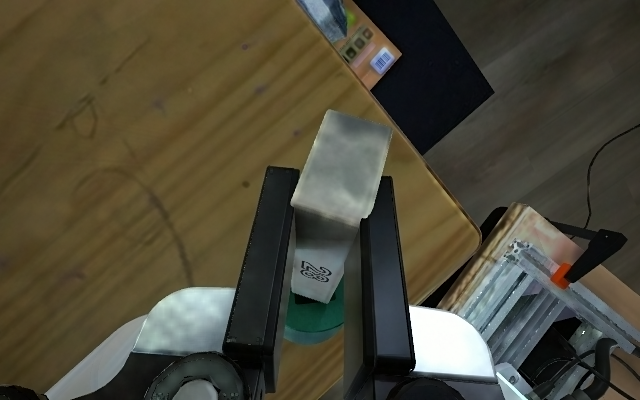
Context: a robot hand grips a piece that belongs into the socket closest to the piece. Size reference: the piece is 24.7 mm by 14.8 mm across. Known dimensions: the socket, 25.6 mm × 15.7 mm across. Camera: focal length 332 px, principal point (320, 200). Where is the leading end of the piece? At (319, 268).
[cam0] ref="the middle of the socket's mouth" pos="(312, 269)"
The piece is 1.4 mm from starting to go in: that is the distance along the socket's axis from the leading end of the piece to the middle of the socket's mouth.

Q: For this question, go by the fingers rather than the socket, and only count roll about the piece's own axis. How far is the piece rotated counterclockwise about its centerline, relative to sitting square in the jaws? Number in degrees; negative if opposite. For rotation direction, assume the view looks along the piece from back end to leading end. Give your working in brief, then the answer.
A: Across its leading end, its midline runs from (301, 262) to (336, 274)
Square in the fingers, that would run from (300, 266) to (337, 270)
So it's rolled about 12° clockwise
=> -12

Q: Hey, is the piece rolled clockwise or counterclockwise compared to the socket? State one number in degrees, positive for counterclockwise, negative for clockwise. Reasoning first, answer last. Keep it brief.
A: Across its leading end, its midline runs from (301, 262) to (336, 274)
Matched to the socket, that would run from (300, 270) to (337, 266)
So it's rolled about 24° clockwise
=> -24

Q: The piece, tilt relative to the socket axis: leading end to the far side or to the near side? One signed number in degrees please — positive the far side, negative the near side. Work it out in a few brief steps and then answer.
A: If it were straight, the piece would be seen about 17° from end-on
It's seen about 16° from end-on
Its back end leans 17 - 16 = 1° to the near side, so its leading end points to the far side
=> +1

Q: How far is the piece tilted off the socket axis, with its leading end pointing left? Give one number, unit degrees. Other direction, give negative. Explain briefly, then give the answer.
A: Leading end at (319, 268)
50 mm back along its center line: (332, 215)
If it were straight, that would be at (330, 213)
The difference has a component of 2.0 px right
At about 3.82 px/mm, that's 2.0 / 3.82 = 0.5 mm
Its back end leans asin(0.5 / 50) = 1° that way, so its leading end points left
=> +1

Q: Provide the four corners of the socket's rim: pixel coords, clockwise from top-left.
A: (289, 241), (327, 238), (336, 300), (295, 305)

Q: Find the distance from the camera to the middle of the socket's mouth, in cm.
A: 13.5 cm

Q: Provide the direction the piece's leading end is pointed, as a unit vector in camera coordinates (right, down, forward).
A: [-0.07, 0.46, 0.89]

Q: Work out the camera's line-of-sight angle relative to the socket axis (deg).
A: 16

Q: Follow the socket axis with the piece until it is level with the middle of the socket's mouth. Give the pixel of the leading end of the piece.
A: (318, 269)
